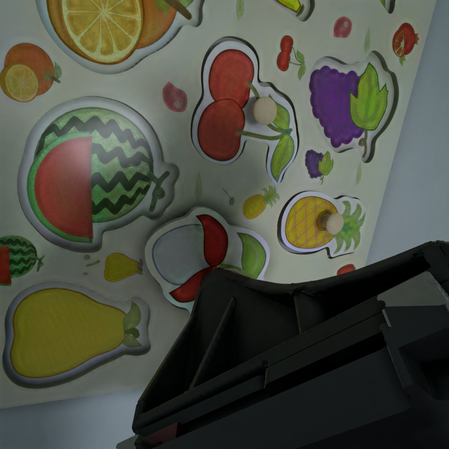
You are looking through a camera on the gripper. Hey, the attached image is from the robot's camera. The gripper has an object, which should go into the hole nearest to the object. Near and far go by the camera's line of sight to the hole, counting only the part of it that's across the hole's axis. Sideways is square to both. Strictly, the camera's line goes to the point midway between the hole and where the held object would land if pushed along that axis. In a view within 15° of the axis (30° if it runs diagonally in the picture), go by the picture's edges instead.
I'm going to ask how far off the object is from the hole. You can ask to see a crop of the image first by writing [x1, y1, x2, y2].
[30, 160, 290, 420]
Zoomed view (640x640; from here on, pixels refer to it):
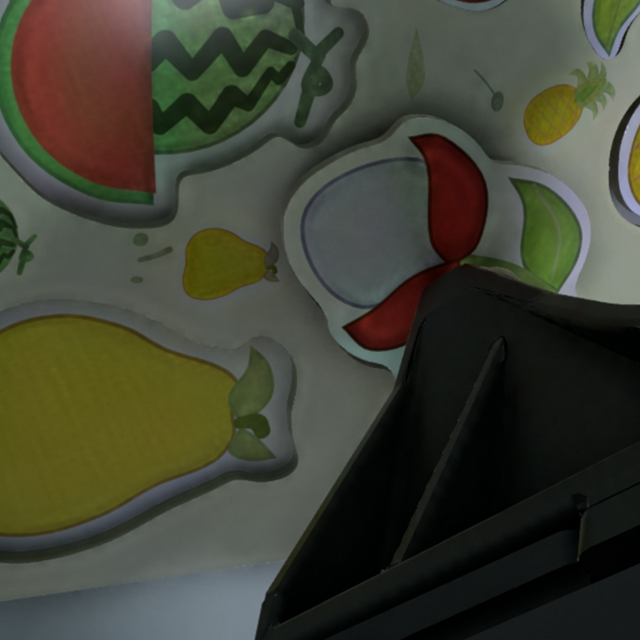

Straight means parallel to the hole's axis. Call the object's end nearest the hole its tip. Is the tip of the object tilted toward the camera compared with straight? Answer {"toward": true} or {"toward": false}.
{"toward": false}

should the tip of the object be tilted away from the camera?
no

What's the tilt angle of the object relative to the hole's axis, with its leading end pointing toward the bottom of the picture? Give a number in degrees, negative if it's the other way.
-4

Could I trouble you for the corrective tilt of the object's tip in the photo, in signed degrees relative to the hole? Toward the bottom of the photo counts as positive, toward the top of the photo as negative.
+4°

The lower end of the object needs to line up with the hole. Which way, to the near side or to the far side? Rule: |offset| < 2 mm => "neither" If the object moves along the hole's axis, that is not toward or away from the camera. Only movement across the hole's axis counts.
far side

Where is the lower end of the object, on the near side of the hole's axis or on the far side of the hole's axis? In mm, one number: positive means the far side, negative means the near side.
-5.4
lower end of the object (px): [458, 265]
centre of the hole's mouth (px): [458, 271]
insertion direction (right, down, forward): [-0.47, -0.24, 0.85]
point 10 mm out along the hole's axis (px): [480, 288]
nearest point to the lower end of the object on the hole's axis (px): [472, 282]
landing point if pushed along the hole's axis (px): [444, 255]
